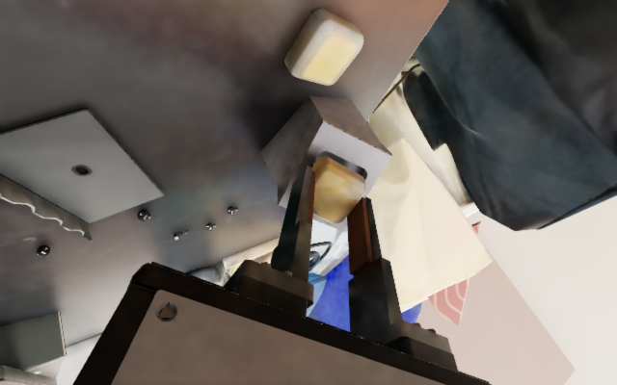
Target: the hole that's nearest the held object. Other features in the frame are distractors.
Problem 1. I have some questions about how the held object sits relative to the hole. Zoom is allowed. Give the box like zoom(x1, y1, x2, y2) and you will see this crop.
zoom(270, 110, 410, 250)
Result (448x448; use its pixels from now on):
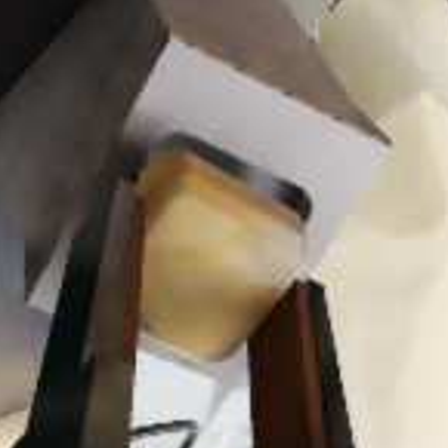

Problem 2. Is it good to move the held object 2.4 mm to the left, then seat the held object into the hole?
Not yet. That move goes the wrong way. Swing the held object's rear end 2° to the right, pivoting on its leading end. Roll it 4° anticlockwise, as seen from its rear end. Move the held object 2.4 mm to the right. Then push it straight in.

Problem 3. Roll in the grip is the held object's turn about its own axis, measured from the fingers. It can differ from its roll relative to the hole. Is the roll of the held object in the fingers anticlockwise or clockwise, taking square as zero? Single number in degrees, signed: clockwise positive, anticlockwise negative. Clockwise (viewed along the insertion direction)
0

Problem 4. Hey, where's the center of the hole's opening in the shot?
(201, 236)

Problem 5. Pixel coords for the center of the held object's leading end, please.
(191, 247)

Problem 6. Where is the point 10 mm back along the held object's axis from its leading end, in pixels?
(197, 273)

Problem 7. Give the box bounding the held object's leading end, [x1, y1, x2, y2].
[72, 137, 312, 344]

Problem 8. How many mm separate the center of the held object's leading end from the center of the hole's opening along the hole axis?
3.4 mm

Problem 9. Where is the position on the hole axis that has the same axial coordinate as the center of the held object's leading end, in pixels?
(203, 244)

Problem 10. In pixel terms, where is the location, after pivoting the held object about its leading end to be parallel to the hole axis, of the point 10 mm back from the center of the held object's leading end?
(199, 271)
